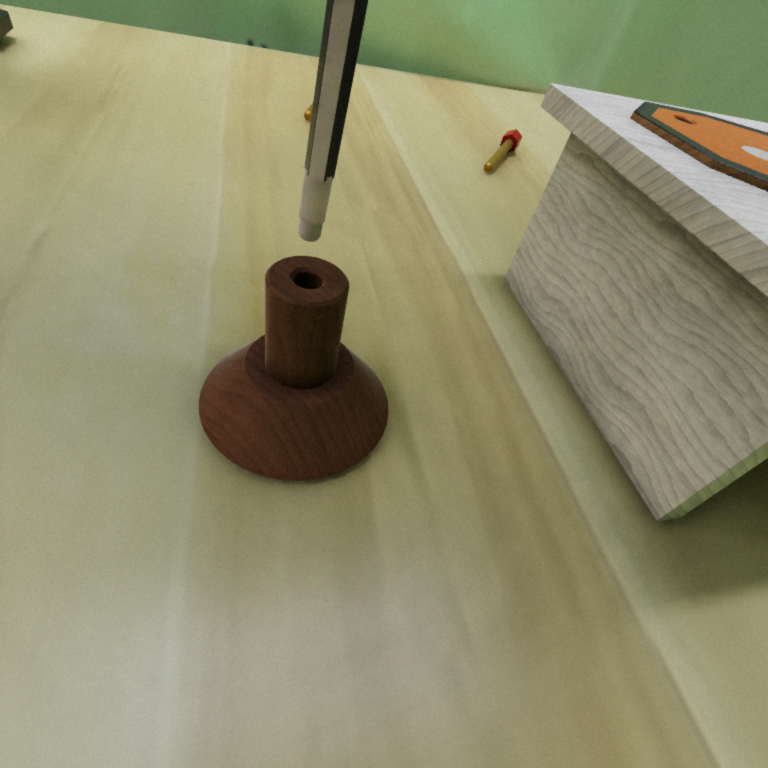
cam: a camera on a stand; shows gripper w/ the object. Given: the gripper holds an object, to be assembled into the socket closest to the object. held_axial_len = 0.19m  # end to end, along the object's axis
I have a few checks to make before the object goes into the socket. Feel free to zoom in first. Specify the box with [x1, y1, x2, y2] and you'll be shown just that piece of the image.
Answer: [190, 100, 420, 330]
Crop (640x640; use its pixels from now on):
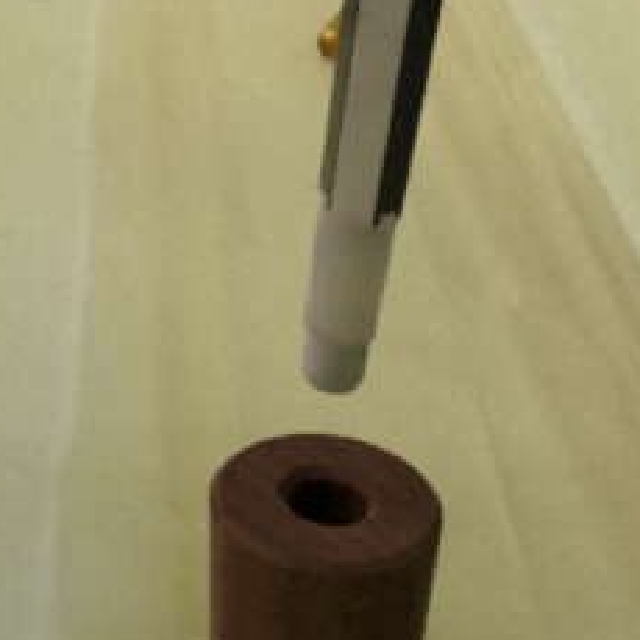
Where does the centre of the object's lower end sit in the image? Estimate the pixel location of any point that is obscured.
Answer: (331, 378)
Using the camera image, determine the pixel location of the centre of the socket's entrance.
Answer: (329, 494)
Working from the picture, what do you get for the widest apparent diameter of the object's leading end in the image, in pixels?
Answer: 65 px
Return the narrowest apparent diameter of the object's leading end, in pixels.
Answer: 39 px
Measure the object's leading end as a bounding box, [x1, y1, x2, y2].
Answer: [298, 357, 362, 399]
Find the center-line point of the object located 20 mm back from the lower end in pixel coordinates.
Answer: (359, 202)
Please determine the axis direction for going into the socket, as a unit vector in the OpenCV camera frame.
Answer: [-0.19, 0.67, 0.72]
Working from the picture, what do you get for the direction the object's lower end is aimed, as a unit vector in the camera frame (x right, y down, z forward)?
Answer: [-0.26, 0.57, 0.78]
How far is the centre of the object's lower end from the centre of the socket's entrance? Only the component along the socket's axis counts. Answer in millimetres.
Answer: 13 mm
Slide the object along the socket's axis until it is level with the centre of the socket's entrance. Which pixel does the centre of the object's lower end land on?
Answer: (322, 479)
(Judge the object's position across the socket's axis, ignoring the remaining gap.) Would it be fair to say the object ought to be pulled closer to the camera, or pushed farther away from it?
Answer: pulled
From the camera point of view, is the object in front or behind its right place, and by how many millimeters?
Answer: Behind, 3 mm
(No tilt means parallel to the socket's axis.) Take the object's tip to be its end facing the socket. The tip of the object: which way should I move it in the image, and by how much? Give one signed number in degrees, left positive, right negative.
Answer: -4°
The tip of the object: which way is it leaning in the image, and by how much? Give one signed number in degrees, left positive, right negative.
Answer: 4°
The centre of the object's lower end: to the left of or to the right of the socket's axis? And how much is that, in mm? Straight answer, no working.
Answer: Left, 1 mm
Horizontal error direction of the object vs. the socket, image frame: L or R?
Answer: L
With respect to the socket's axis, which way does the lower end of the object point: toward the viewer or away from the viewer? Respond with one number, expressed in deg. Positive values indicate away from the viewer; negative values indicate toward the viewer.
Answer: +7
